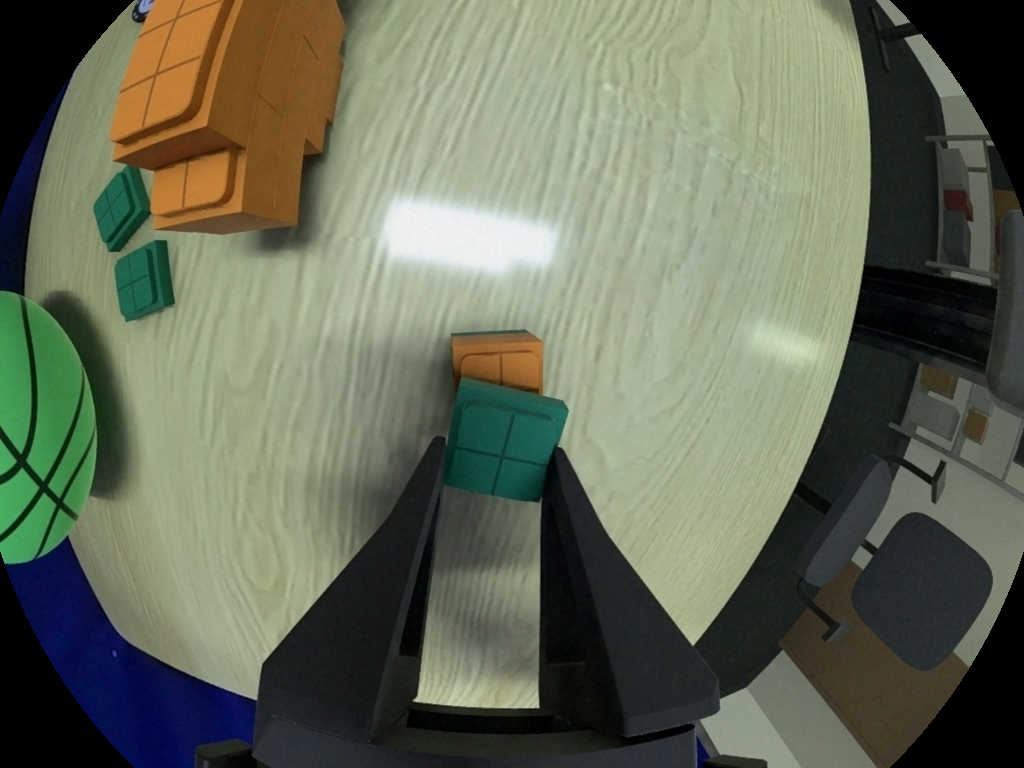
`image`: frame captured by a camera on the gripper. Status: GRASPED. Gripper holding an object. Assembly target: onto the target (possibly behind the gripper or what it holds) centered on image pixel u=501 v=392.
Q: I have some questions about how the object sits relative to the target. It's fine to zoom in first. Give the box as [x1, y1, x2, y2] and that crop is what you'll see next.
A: [400, 340, 610, 550]
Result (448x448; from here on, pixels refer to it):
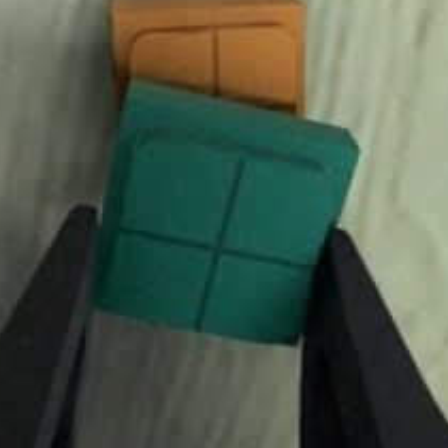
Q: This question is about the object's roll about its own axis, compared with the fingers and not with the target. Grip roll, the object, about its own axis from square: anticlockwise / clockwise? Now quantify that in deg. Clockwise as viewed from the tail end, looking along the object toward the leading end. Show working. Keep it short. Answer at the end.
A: Across its leading end, its midline runs from (109, 182) to (318, 226)
Square in the fingers, that would run from (107, 195) to (321, 215)
So it's rolled about 7° clockwise
Answer: 7° clockwise
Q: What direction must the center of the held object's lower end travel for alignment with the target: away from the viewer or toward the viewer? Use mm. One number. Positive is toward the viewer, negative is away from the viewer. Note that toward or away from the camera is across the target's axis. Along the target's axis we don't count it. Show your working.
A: Leading end at (215, 205), target at (217, 112)
Gap along the axis ≈ 15.0 mm
Pushed straight on, it lands at (201, 166)
Its miss has a component of 44.9 px away from the viewer
Scale that way ≈ 5.75 px/mm
Offset = 44.9 / 5.75 = 7.8 mm
Answer: +7.8
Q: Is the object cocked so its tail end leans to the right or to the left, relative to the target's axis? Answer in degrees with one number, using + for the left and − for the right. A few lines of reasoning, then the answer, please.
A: Leading end at (215, 205)
10 mm back along its center line: (217, 235)
If it were straight, that would be at (226, 237)
The difference has a component of 7.7 px to the left
At about 7.45 px/mm, that's 7.7 / 7.45 = 1.0 mm
Its tail end leans asin(1.0 / 10) = 6° that way, so its leading end points to the right
Answer: +6
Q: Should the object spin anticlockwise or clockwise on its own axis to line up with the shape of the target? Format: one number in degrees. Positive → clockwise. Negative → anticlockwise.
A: -15
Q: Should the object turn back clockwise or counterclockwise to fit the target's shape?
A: counterclockwise
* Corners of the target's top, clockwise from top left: (128, 35), (299, 25), (298, 182), (138, 195)
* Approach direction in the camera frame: [-0.18, -0.29, 0.94]
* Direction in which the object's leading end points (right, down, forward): [-0.05, -0.26, 0.96]
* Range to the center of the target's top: 12.6 cm
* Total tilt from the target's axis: 7°
